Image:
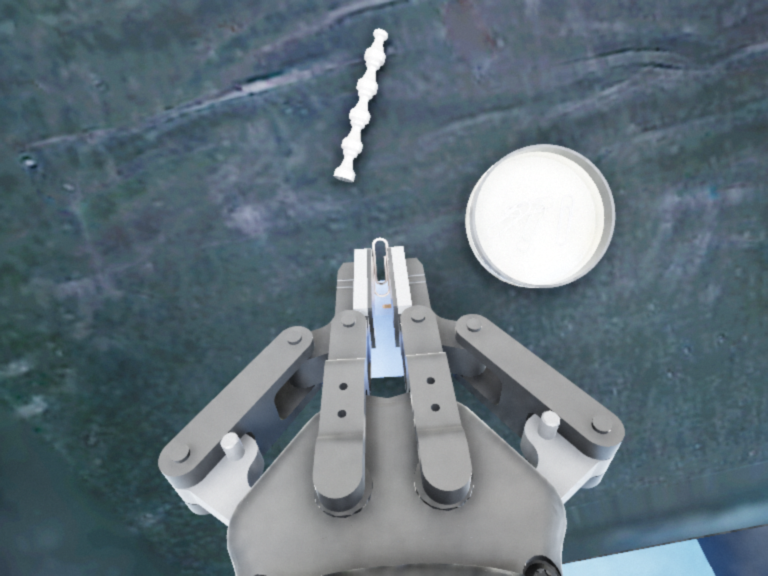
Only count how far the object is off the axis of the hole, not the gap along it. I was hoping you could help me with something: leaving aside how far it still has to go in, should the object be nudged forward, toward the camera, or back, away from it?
back

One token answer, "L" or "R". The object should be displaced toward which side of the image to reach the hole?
R

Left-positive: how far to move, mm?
-4.8 mm

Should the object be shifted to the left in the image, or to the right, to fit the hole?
It should be shifted to the right.
